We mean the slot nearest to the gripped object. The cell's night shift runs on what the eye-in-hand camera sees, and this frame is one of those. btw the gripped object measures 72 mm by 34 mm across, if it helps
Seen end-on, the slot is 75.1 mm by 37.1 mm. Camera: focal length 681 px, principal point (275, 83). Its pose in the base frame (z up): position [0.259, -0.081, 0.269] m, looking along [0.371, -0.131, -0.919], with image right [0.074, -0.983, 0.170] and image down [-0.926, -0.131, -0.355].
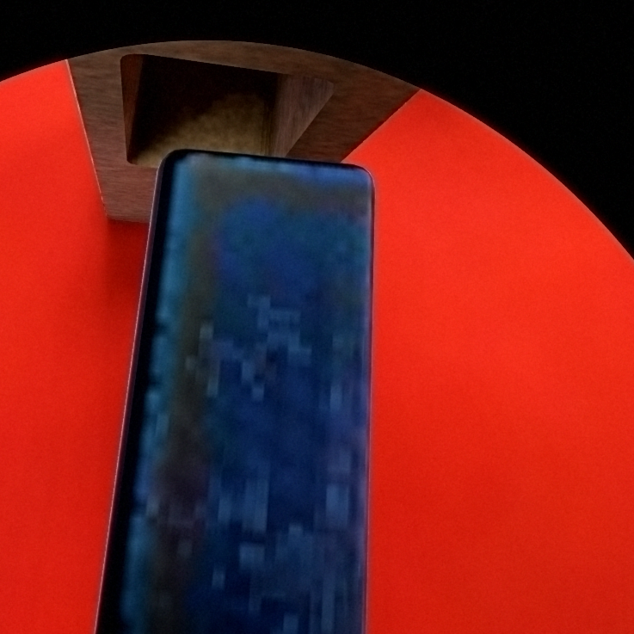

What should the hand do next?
Roll the gripped object 5° clockwise, as seen from its back end. Move the gripped object 10.5 mm left and 5.7 mm to the far side. Then slide it straight in.
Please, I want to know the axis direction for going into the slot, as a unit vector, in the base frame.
[1.00, 0.00, 0.00]
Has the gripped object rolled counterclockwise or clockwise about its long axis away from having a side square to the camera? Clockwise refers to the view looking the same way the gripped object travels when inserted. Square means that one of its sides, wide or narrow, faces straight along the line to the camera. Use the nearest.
clockwise
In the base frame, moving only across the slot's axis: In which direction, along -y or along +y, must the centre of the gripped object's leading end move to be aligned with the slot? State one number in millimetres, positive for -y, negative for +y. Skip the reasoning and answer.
-10.0
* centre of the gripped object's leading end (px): (256, 195)
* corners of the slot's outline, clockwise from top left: (119, 50), (342, 81), (266, 180), (127, 164)
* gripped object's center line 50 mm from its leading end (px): (232, 478)
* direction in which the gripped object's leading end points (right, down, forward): [0.07, -0.93, 0.35]
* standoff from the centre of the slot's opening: 14.1 mm
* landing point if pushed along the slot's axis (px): (261, 128)
